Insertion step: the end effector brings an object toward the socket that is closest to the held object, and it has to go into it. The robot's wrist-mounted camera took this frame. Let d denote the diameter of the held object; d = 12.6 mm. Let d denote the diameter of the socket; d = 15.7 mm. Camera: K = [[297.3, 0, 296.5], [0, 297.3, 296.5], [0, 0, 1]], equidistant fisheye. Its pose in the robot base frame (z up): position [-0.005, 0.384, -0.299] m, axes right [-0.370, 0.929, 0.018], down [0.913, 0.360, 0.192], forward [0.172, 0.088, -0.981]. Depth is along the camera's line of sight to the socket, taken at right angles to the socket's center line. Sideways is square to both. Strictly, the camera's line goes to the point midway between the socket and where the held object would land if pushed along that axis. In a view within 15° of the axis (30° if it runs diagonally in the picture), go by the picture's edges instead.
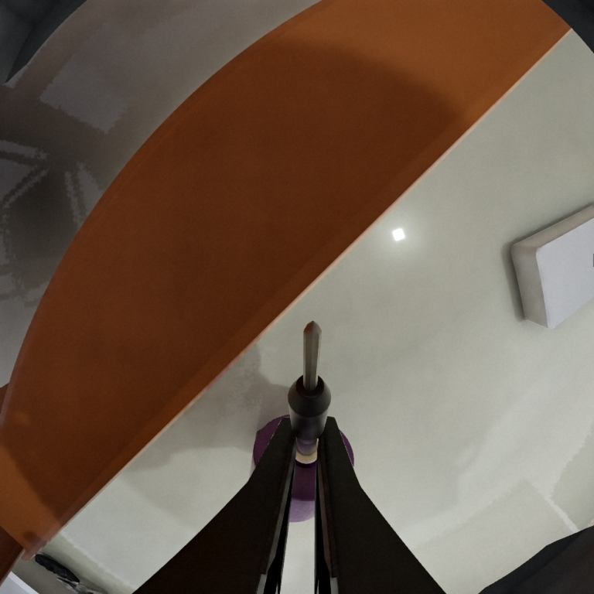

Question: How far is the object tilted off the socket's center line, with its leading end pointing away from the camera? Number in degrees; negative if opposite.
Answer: 23
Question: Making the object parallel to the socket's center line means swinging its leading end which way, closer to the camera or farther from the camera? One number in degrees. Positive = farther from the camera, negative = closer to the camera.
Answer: -23
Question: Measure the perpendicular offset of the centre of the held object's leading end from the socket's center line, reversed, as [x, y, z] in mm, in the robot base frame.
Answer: [-0.1, 0.1, -0.1]
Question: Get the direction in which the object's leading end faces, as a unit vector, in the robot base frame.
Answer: [0.69, 0.31, -0.66]
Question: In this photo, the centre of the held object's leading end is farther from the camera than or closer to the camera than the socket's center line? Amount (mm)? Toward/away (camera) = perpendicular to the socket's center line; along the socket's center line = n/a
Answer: 0 mm
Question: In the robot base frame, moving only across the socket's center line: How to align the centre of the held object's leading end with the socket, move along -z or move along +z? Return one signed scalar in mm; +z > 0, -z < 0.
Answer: 0
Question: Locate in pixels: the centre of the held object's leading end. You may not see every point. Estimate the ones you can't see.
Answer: (306, 450)
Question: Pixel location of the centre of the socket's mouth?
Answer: (305, 453)
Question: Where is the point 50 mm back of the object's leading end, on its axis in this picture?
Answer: (307, 429)
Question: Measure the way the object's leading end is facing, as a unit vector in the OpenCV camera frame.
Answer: [0.02, 0.61, 0.79]
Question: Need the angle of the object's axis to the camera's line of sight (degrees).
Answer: 8°
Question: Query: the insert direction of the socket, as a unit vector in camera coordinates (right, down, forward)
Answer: [-0.18, 0.83, 0.53]
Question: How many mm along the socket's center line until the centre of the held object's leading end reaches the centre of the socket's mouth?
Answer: 3 mm
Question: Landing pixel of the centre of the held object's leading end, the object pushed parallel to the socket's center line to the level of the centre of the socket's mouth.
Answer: (305, 453)
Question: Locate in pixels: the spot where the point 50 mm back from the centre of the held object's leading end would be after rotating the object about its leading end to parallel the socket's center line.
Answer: (336, 383)
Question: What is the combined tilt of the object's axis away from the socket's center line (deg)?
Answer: 23°
